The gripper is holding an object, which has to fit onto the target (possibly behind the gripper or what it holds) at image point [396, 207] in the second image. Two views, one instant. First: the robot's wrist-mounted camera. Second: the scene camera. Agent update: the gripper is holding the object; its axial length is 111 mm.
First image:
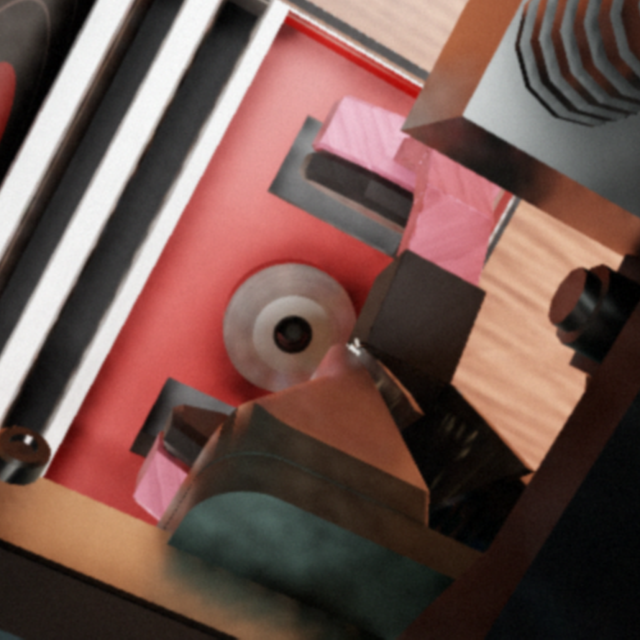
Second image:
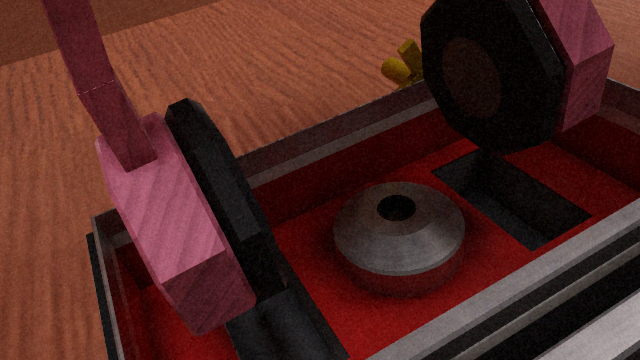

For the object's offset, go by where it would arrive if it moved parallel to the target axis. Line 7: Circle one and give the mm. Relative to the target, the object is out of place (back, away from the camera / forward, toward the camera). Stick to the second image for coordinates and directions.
Forward, toward the camera, 3 mm

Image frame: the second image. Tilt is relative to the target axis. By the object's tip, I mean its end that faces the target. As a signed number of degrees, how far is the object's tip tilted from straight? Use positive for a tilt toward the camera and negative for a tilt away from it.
-4°

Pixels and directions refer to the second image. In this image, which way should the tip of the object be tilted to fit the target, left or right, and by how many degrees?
Left, 2 degrees

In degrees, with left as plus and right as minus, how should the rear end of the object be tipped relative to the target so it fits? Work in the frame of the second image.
-2°

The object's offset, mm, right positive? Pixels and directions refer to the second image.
-6 mm

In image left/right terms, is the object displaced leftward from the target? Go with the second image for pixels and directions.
Yes

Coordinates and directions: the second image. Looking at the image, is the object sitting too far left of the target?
Yes
